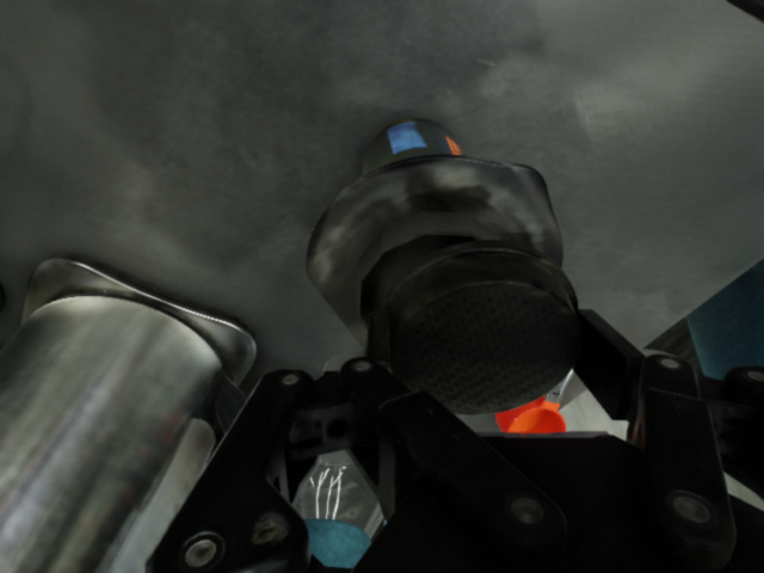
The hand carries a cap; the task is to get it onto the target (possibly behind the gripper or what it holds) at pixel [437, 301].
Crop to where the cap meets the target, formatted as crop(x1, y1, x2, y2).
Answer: crop(210, 130, 620, 540)
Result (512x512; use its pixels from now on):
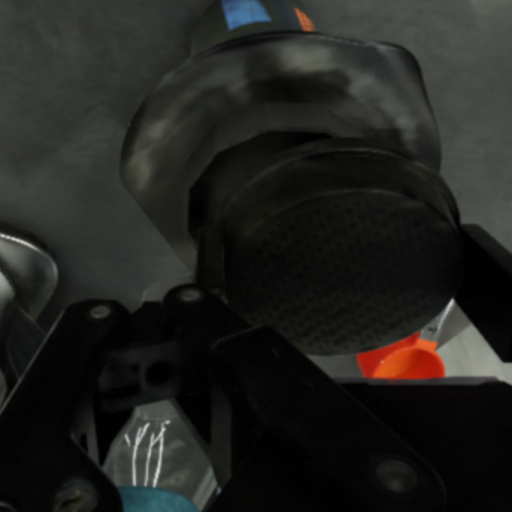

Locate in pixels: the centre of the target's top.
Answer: (283, 214)

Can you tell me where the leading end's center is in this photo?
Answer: (331, 240)

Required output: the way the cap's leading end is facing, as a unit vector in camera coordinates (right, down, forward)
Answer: [0.00, -0.62, 0.79]

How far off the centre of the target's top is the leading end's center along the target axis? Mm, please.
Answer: 4.6 mm

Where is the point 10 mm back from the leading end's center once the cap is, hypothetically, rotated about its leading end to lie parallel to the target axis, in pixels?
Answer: (337, 262)

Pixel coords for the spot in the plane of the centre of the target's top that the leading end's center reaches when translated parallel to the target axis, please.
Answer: (329, 230)

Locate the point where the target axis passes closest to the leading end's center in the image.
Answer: (285, 224)

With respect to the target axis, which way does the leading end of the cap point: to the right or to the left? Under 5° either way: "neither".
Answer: neither

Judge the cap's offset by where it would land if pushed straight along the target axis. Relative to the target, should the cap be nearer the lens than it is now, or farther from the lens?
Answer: Nearer

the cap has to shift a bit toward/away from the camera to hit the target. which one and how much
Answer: toward, 10.1 mm

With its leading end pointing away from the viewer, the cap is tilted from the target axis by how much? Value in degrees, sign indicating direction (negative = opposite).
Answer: -1

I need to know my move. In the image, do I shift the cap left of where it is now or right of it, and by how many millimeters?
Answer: Left of it, 12.5 mm
